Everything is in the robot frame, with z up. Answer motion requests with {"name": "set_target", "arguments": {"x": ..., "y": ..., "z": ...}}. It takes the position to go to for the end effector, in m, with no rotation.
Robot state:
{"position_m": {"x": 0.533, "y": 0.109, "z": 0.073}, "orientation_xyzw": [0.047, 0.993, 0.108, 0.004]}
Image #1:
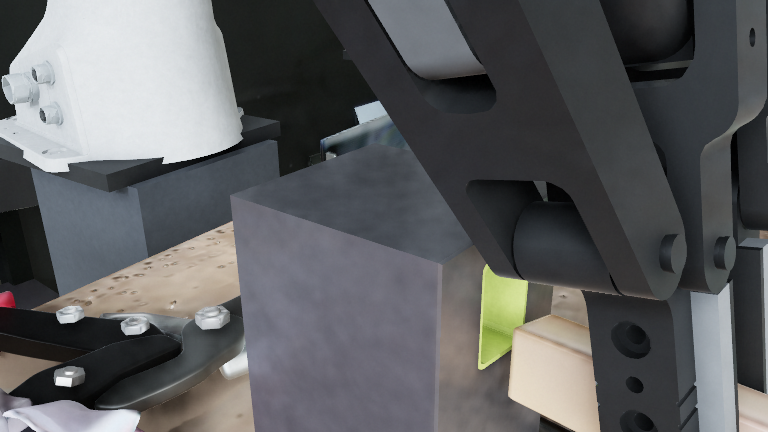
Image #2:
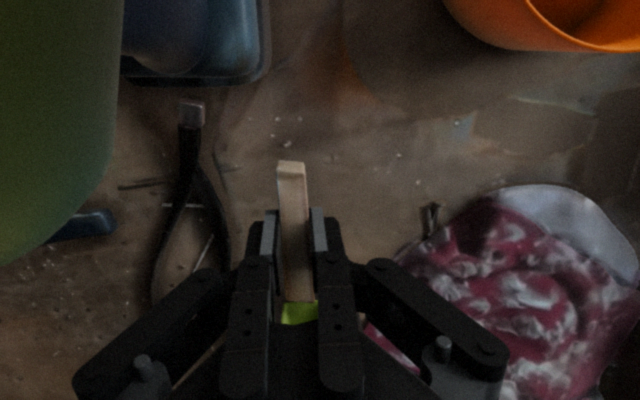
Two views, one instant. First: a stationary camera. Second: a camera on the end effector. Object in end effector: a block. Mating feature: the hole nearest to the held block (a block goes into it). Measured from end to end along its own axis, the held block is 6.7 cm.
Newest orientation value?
[0.047, 0.993, 0.108, 0.004]
